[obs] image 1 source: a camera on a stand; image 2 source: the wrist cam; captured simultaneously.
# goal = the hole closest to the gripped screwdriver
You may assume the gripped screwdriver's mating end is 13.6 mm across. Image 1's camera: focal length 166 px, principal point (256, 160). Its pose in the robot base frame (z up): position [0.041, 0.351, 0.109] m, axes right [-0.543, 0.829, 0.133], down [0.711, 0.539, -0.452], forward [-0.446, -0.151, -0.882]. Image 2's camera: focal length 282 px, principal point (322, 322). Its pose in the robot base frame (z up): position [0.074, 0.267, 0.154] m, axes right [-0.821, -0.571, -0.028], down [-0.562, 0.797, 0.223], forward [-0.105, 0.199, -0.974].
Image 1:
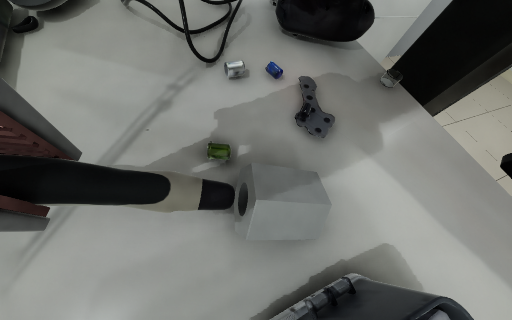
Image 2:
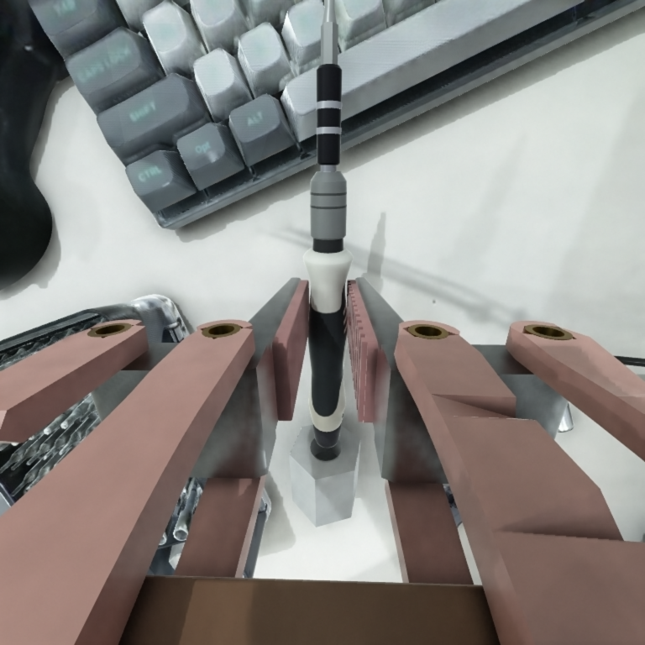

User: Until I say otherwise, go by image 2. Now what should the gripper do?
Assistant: Swing the gripped screwdriver's back end 3 degrees away from the camera, pivoting on its leading end. Then guide it straight in.
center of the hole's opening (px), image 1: (242, 199)
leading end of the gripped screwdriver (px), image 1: (233, 196)
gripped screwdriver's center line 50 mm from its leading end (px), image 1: (96, 185)
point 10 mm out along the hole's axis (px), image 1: (221, 197)
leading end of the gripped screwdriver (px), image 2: (326, 440)
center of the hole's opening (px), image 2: (325, 446)
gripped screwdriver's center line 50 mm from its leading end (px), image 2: (327, 358)
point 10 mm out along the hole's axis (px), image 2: (325, 432)
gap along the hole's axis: 4.8 mm
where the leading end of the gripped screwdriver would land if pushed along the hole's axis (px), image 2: (326, 447)
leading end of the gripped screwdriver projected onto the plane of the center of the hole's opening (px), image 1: (242, 197)
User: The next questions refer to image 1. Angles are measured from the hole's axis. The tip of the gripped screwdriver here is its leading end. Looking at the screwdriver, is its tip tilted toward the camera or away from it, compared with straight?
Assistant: away
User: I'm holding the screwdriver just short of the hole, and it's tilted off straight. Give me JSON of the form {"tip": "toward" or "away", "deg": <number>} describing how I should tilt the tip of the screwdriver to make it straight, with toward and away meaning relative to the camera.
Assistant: {"tip": "toward", "deg": 3}
